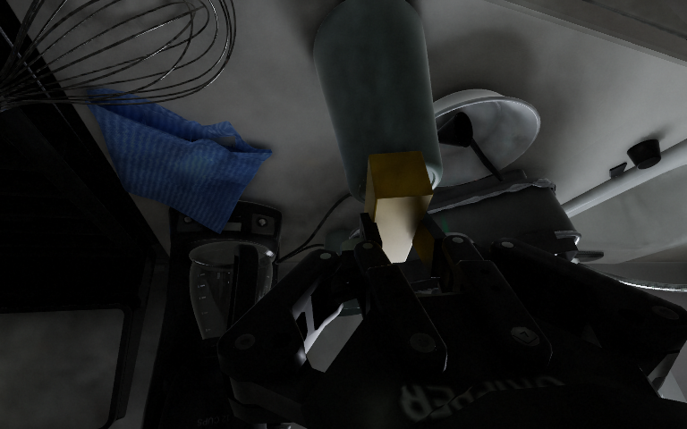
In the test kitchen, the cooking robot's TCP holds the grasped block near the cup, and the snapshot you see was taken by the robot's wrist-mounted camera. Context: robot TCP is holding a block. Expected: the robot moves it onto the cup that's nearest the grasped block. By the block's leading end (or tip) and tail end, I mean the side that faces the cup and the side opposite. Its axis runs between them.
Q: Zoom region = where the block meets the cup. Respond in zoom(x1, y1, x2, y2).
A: zoom(280, 70, 500, 290)
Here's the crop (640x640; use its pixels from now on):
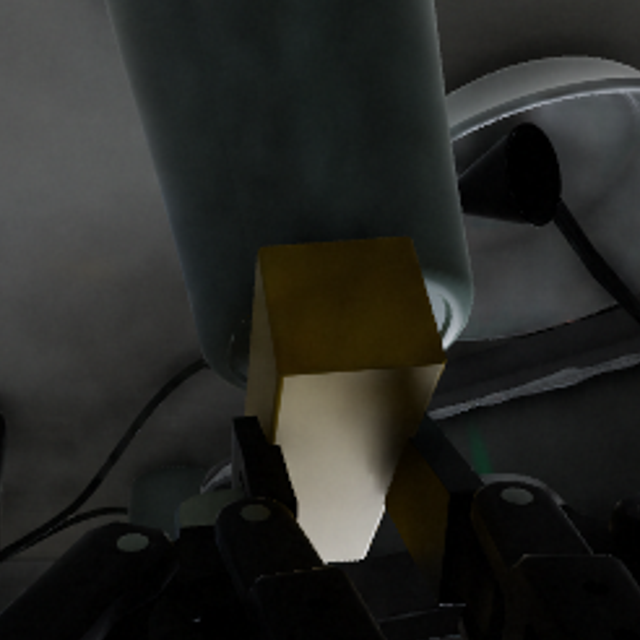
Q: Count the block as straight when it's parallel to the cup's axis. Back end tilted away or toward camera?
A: toward
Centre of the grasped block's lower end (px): [309, 373]
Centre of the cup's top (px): [336, 338]
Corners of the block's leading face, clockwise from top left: [256, 244], [412, 232], [345, 461], [239, 469]
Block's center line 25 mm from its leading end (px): [329, 478]
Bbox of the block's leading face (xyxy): [239, 232, 412, 469]
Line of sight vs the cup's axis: 60°
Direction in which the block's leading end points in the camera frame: [-0.08, -0.85, 0.52]
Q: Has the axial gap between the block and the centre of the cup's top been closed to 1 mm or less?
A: No
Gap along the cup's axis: 6.8 mm
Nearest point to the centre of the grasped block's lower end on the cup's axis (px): [342, 365]
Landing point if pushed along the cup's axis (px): [304, 346]
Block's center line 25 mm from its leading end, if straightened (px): [329, 482]
